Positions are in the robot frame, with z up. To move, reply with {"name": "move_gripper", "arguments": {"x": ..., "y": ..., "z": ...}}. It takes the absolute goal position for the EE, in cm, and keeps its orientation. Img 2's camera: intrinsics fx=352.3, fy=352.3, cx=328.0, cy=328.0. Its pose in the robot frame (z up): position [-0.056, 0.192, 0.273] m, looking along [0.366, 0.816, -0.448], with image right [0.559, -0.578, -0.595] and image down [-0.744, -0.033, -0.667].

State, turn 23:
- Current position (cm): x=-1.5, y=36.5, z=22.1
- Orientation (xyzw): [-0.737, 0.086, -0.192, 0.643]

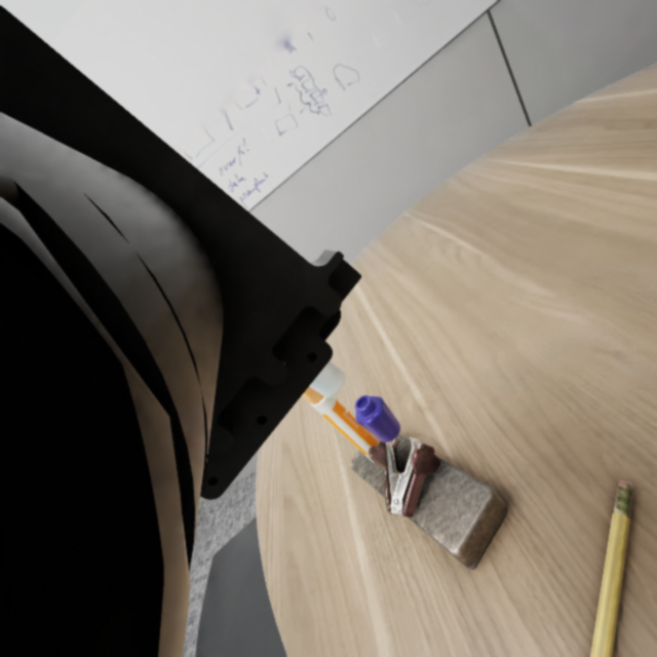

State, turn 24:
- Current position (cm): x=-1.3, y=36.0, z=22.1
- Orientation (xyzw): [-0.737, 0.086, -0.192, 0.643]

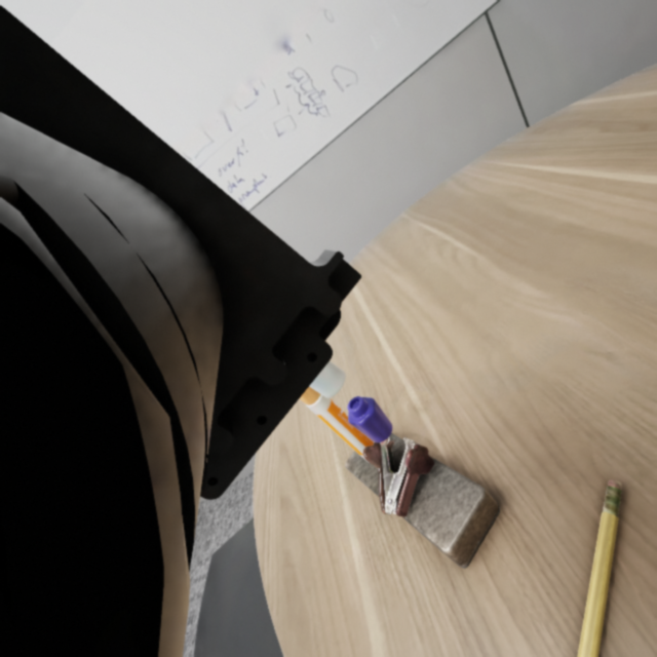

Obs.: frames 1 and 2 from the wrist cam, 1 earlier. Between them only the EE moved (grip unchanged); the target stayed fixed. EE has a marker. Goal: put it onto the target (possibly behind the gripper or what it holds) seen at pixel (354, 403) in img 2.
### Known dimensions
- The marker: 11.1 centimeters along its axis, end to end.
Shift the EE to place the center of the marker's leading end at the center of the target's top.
{"name": "move_gripper", "arguments": {"x": -1.4, "y": 35.7, "z": 20.4}}
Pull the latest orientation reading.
[-0.737, 0.086, -0.192, 0.643]
